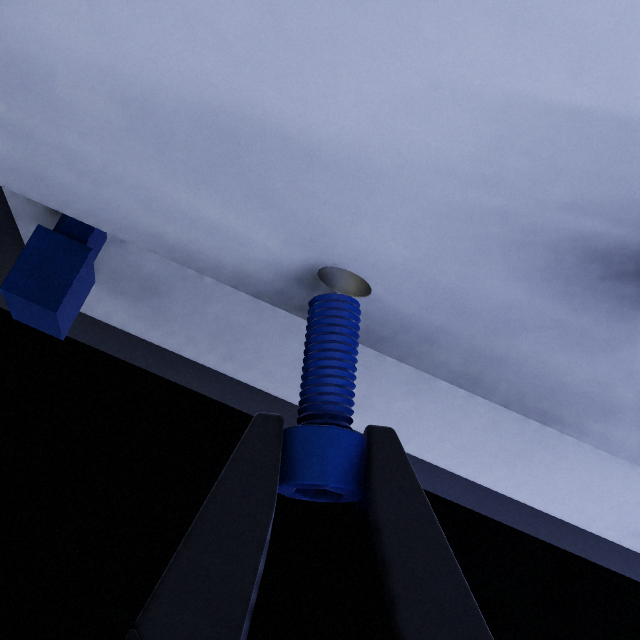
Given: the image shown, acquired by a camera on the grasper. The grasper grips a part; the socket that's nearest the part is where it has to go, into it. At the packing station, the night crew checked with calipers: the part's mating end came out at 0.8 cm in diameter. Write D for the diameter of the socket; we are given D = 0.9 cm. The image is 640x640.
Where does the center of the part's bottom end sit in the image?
(335, 304)

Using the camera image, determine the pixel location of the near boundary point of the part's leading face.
(339, 293)

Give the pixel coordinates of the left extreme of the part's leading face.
(308, 301)

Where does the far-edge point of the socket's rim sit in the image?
(339, 293)

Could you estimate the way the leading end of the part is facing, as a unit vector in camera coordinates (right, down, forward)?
[0.09, -0.91, 0.39]

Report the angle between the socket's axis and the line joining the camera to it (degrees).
65

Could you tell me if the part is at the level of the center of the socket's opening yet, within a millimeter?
No

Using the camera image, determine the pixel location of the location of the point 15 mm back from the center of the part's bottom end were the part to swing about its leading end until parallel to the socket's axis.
(299, 393)

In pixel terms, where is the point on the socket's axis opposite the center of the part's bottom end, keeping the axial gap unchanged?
(330, 315)

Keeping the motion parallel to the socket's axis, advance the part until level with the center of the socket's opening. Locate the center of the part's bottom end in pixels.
(348, 271)

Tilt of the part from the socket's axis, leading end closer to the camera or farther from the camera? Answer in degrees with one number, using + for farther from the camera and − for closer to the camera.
3

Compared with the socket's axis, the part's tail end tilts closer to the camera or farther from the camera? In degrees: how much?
3° closer

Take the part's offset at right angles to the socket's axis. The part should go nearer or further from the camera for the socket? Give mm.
Further, 5 mm.

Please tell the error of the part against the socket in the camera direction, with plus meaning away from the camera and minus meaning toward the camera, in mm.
-5 mm

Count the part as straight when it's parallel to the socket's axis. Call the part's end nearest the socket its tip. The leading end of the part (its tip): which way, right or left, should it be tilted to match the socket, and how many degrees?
Right, 16°

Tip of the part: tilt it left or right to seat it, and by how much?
Right by 16°
